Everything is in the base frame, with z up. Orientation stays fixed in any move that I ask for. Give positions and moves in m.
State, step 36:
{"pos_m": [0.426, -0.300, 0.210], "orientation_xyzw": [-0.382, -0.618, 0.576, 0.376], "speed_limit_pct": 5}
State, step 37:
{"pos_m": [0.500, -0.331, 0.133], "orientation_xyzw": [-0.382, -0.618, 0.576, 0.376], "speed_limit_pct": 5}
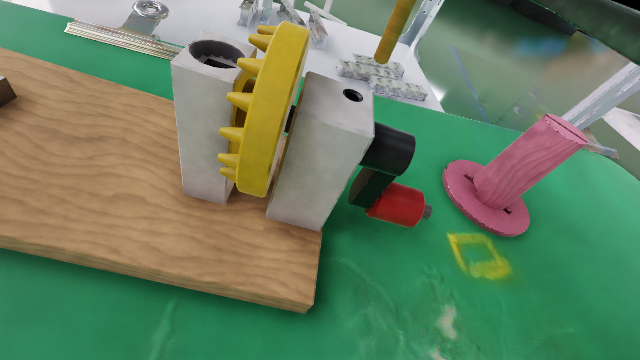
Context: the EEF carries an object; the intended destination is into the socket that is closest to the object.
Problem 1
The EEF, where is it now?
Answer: [0.500, -0.331, 0.133]
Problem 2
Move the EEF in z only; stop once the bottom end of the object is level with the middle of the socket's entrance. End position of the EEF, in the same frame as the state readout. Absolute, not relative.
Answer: [0.500, -0.331, 0.118]
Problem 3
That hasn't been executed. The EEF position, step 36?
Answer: [0.426, -0.300, 0.210]
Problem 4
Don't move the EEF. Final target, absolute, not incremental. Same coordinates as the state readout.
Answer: [0.500, -0.331, 0.133]
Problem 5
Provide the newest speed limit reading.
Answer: 5%
